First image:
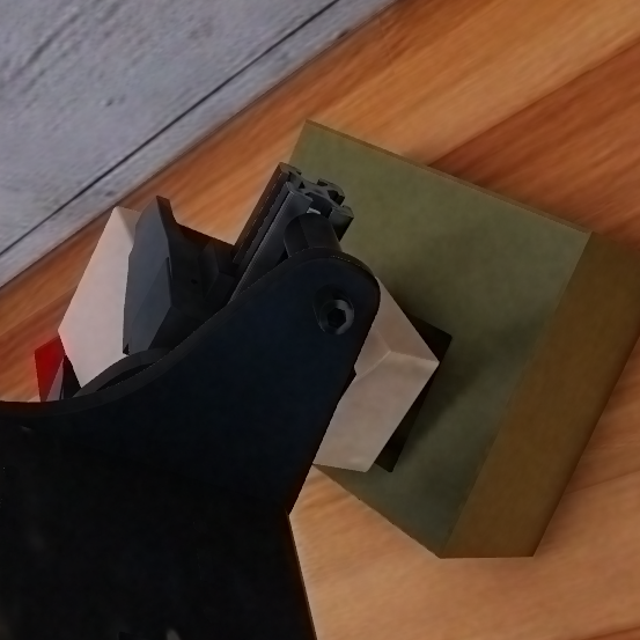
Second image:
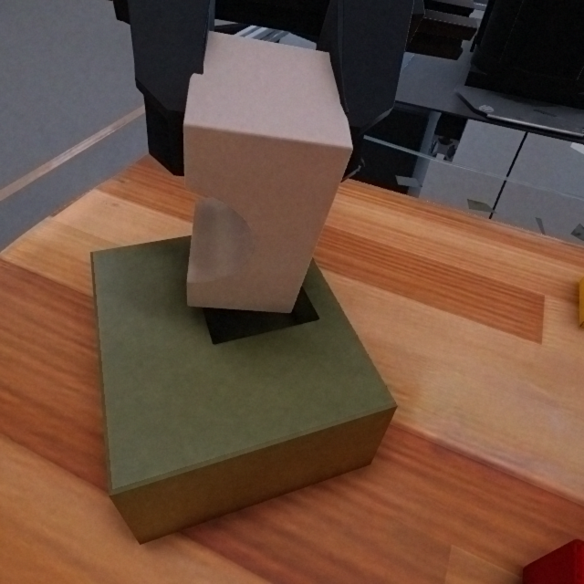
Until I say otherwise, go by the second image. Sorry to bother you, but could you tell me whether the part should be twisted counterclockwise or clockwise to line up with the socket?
Counterclockwise

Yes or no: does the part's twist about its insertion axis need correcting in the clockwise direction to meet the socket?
No

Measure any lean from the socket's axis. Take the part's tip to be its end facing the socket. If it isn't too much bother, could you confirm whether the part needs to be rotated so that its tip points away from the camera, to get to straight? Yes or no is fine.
No

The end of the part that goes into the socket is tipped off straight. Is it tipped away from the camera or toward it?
away

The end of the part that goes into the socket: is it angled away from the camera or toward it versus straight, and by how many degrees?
Away from the camera, 12.6°

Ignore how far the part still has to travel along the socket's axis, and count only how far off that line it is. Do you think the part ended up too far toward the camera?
No

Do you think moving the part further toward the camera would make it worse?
No

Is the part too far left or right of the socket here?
left

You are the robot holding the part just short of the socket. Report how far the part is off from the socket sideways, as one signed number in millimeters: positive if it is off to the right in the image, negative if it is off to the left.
-3.5 mm

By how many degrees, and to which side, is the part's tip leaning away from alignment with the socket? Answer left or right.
6.8 degrees, left

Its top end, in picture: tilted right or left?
right

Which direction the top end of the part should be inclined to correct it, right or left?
It should be inclined to the left.
